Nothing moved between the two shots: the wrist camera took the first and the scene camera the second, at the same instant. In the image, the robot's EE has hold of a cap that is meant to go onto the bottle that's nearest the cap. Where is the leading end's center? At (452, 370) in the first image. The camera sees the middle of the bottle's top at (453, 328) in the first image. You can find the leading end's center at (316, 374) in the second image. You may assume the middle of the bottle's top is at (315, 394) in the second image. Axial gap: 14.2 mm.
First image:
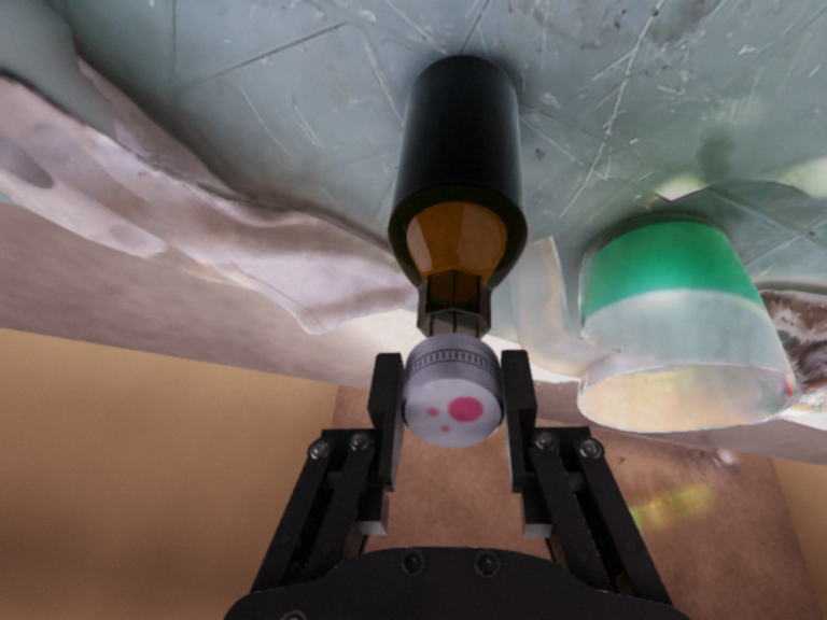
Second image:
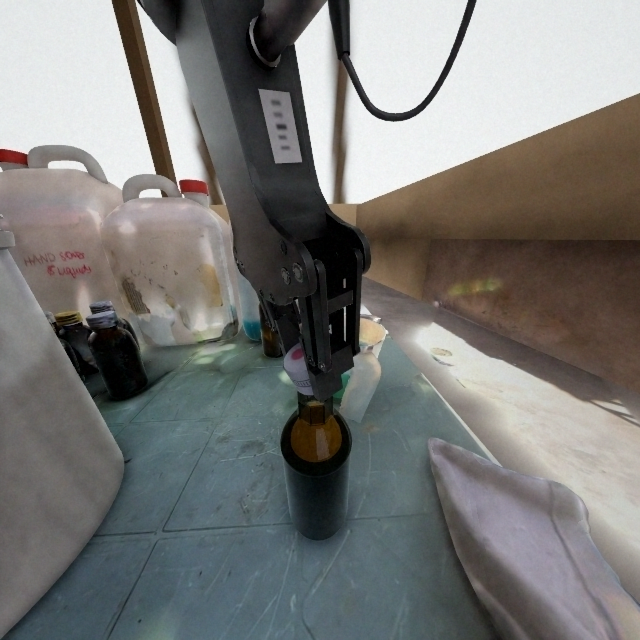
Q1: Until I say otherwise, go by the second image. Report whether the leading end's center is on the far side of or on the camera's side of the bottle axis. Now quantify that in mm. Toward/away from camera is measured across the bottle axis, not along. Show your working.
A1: The second image: leading end at (316, 374), bottle at (315, 394)
The first image: leading end at (452, 370), bottle at (453, 328)
Let g be the gap along the axis, d the offset away from the second image's camera, and s the offset to the right in the second image
s ≈ 1.4 mm
In the second image it looks 11.3 mm out along the axis: 0.75 g + 0.66 d = 11.3
In the first image it looks 0.1 mm across the axis (right is positive): 0.89 d - 0.45 s = 0.1
Solving: g = 14.3 mm, d = 0.8 mm
=> far side, 0.8 mm

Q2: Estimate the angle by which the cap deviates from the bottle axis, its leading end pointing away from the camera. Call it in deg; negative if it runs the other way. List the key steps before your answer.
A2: Leading end at (316, 374)
10 mm back along its center line: (310, 364)
If it were straight, that would be at (316, 361)
The difference has a component of 1.5 px towards the camera
At about 0.92 px/mm, that's 1.5 / 0.92 = 1.6 mm
Its back end leans asin(1.6 / 10) = 9° that way, so its leading end points away from the camera
=> 9

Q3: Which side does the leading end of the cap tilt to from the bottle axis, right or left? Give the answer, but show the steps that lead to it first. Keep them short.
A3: Leading end at (316, 374)
10 mm back along its center line: (310, 364)
If it were straight, that would be at (316, 361)
The difference has a component of 6.2 px left
At about 1.66 px/mm, that's 6.2 / 1.66 = 3.7 mm
Its back end leans asin(3.7 / 10) = 22° that way, so its leading end points right
=> right
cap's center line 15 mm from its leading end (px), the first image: (452, 405)
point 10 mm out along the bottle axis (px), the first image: (452, 356)
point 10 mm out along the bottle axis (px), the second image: (314, 381)
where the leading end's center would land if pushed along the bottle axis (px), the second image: (317, 393)
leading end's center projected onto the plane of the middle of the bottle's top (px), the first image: (453, 330)

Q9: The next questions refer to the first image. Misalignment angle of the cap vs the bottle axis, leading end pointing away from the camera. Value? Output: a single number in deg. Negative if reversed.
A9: 24

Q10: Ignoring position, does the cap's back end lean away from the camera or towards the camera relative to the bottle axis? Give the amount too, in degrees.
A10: towards, 24 degrees
